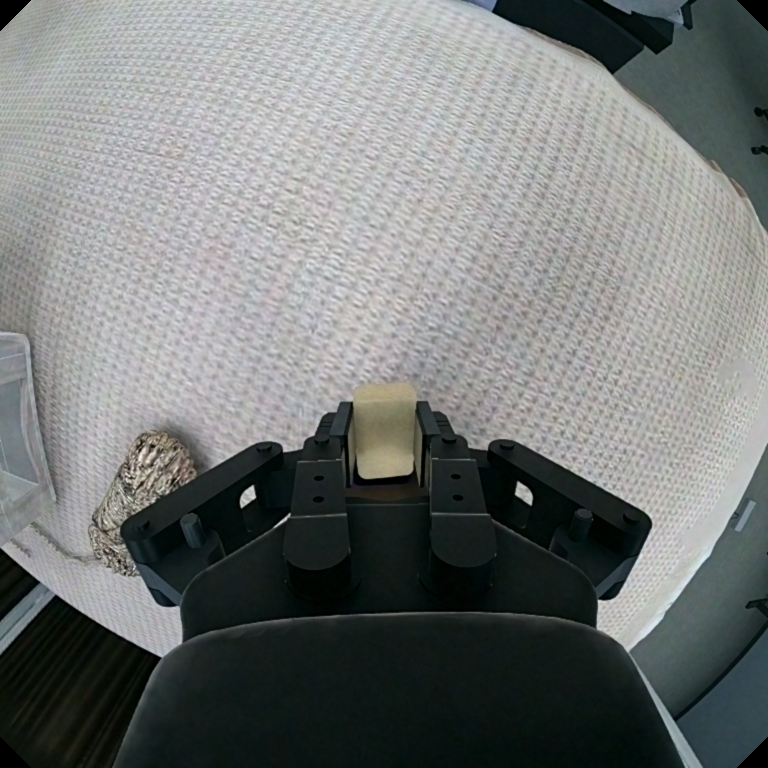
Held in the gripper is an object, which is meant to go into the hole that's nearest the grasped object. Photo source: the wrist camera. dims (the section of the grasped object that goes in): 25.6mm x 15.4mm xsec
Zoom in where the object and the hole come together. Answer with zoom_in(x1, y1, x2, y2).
zoom_in(300, 360, 470, 530)
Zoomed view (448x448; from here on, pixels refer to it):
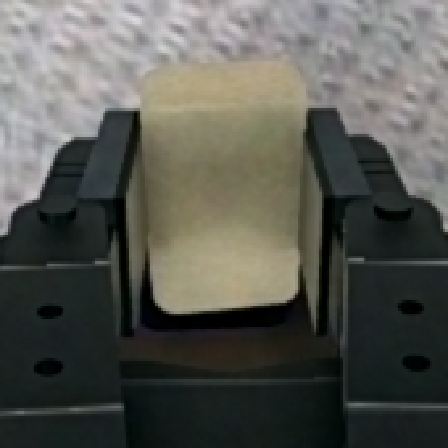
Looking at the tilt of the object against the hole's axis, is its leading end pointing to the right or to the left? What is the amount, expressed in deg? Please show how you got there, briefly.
Leading end at [223, 283]
30 mm back along its center line: [223, 145]
If it were straight, that would be at [222, 148]
The difference has a component of 1.4 px to the right
At about 6.27 px/mm, that's 1.4 / 6.27 = 0.2 mm
Its back end leans asin(0.2 / 30) = 0° that way
Answer: 0°
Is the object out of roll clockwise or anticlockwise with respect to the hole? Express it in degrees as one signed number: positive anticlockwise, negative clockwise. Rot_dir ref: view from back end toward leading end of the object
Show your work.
Across its leading end, its midline runs from [152, 289] to [293, 277]
Matched to the hole, that would run from [152, 285] to [294, 281]
So it's rolled about 5° anticlockwise
Answer: 5
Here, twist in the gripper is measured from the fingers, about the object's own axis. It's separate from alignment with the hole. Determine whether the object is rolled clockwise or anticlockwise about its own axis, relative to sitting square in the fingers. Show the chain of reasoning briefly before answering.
Across its leading end, its midline runs from [152, 289] to [293, 277]
Square in the fingers, that would run from [152, 284] to [294, 282]
So it's rolled about 7° anticlockwise
Answer: Anticlockwise
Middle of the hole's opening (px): [214, 293]
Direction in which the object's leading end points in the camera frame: [0.00, 0.87, 0.49]
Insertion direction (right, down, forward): [0.01, 0.86, 0.51]
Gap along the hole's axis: 2.4 mm
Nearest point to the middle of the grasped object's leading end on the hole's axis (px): [213, 284]
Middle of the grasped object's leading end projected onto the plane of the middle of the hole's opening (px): [223, 293]
